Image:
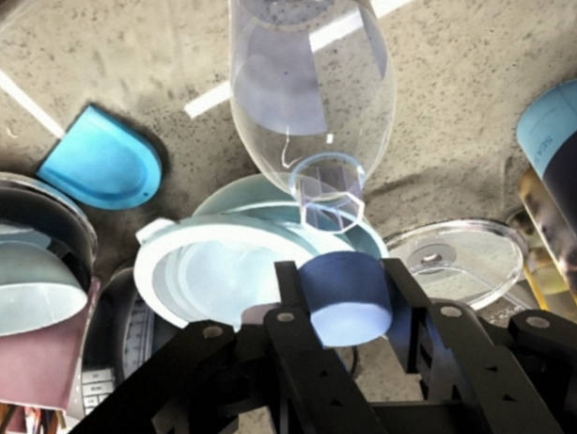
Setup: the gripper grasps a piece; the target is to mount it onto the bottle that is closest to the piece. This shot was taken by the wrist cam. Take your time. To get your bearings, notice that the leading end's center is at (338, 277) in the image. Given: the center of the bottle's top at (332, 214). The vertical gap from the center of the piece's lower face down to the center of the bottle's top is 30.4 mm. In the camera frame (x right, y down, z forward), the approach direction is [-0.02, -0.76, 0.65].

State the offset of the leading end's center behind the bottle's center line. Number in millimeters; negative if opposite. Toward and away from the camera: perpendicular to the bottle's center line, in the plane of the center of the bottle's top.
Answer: -1.6
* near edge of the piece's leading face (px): (333, 251)
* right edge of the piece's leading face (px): (383, 270)
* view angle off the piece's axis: 56.1°
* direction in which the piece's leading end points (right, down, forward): [-0.02, -0.77, 0.63]
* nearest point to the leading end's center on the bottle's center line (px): (343, 279)
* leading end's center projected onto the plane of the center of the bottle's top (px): (327, 212)
